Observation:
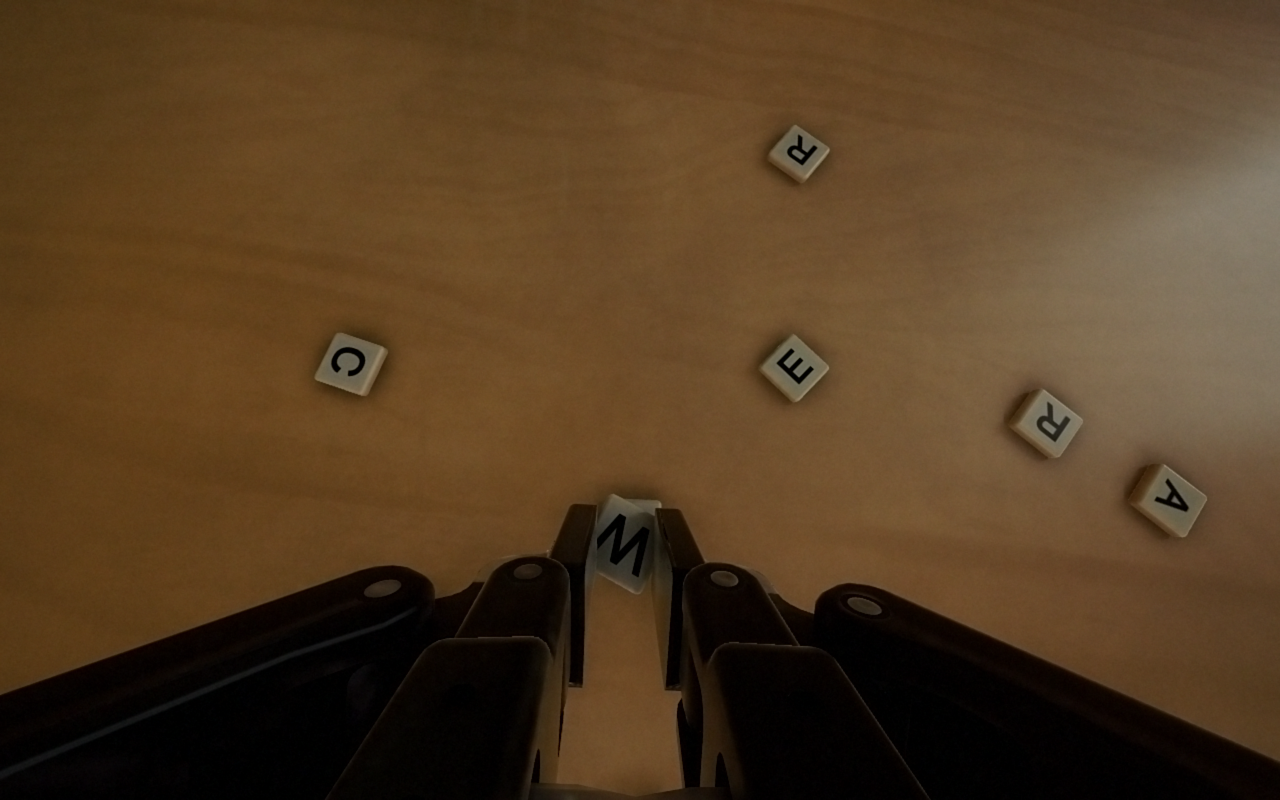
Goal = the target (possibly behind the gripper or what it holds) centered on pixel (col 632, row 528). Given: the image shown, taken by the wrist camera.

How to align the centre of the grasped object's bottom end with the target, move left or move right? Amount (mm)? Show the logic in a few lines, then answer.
Leading end at x=624, y=541, target at x=632, y=528
Gap along the axis ≈ 30.8 mm
Pushed straight on, it lands at x=625, y=529
Its miss has a component of 7.4 px left
Scale that way ≈ 3.01 px/mm
Offset = 7.4 / 3.01 = 2.5 mm
So: Right, 2.5 mm
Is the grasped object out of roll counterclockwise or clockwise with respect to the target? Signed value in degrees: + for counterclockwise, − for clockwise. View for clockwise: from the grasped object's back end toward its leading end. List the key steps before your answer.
Across its leading end, its midline runs from x=593, y=524 to x=656, y=559
Matched to the target, that would run from x=588, y=540 to x=660, y=543
So it's rolled about 26° clockwise
So: -26
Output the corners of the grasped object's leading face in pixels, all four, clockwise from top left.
x=610, y=491, x=672, y=526, x=639, y=593, x=574, y=557
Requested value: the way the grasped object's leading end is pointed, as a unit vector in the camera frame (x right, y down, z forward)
[-0.05, 0.21, 0.98]
